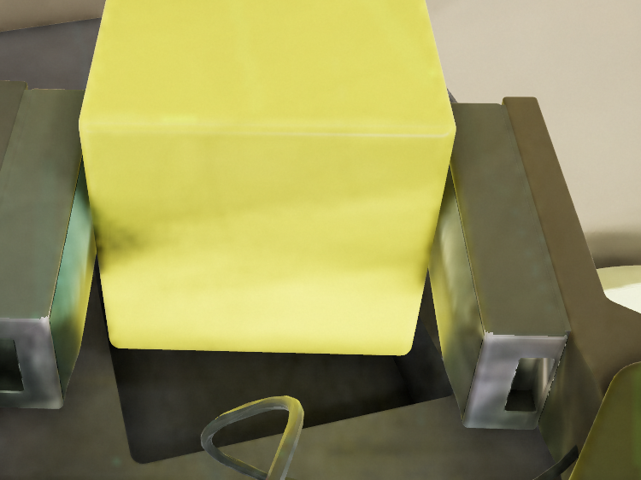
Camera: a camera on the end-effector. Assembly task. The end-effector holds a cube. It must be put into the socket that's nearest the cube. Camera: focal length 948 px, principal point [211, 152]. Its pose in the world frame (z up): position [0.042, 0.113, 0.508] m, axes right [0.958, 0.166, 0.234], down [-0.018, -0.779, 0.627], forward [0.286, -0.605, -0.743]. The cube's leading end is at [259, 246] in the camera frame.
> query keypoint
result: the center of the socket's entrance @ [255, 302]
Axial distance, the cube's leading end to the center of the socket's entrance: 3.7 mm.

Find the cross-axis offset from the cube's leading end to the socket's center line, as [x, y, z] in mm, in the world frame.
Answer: [-3.2, -0.6, 9.6]
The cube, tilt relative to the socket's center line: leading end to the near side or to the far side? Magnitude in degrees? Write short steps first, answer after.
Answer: Leading end at [259, 246]
30 mm back along its center line: [262, 120]
If it were straight, that would be at [262, 117]
The difference has a component of 2.5 px to the near side
At about 3.85 px/mm, that's 2.5 / 3.85 = 0.6 mm
Its rear end leans asin(0.6 / 30) = 1° that way, so its leading end points to the far side
So: 1° to the far side
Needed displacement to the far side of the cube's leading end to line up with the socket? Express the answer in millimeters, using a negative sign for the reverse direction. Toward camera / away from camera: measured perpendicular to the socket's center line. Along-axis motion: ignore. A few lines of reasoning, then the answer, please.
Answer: Leading end at [259, 246], socket at [255, 302]
Gap along the axis ≈ 3.7 mm
Pushed straight in, it lands at [259, 260]
Its miss has a component of 42.0 px to the far side
Scale that way ≈ 4.16 px/mm
Offset = 42.0 / 4.16 = 10.1 mm
So: -10.1
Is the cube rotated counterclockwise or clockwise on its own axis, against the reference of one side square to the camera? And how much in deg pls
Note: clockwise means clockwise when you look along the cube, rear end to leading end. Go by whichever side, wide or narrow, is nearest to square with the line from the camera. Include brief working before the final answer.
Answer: Across its leading end, its midline runs from [125, 245] to [395, 248]
Square to the camera, that would run from [125, 243] to [395, 250]
So it's rolled about 1° counterclockwise
So: 1° counterclockwise
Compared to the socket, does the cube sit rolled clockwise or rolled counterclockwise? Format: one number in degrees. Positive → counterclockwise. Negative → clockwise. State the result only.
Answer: -16
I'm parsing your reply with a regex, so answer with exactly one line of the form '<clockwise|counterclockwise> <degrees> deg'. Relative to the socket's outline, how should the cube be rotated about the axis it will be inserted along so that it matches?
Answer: counterclockwise 16 deg
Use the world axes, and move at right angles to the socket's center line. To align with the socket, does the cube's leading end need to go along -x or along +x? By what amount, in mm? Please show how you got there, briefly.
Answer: Move right ≈ -0.4 mm, along [0.94, 0.18, 0.28]
Move to the far side ≈ -10.1 mm, along [0.28, 0.05, -0.96]
x: -0.4 × 0.94 + -10.1 × 0.28 = -3.2 mm
So: 3.2 mm -x
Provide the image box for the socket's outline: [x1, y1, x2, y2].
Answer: [85, 180, 460, 466]
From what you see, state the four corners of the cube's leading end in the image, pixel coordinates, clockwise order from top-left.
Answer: [137, 155], [381, 158], [411, 360], [109, 354]
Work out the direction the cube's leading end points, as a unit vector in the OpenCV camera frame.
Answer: [0.02, 0.75, 0.66]
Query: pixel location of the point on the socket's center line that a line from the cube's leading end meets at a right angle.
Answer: [256, 288]
